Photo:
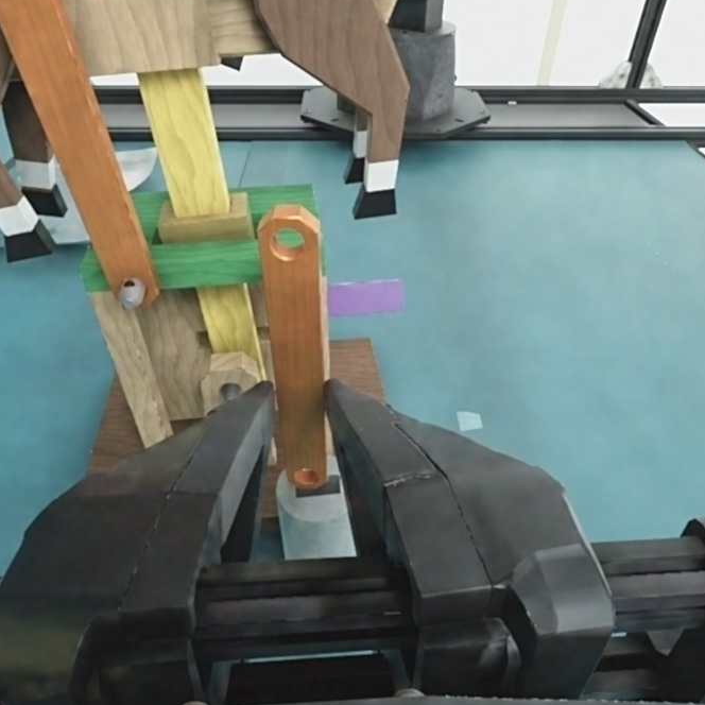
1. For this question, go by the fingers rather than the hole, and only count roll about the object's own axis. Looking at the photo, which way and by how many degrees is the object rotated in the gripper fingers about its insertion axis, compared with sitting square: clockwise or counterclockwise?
clockwise, 5°
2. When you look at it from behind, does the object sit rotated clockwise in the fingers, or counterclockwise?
clockwise
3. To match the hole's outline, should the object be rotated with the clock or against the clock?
against
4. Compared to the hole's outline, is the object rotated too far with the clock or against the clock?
with
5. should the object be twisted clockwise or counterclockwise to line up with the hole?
counterclockwise
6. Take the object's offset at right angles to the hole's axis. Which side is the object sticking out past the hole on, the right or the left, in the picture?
left
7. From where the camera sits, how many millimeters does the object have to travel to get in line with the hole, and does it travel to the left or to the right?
3.1 mm, to the right
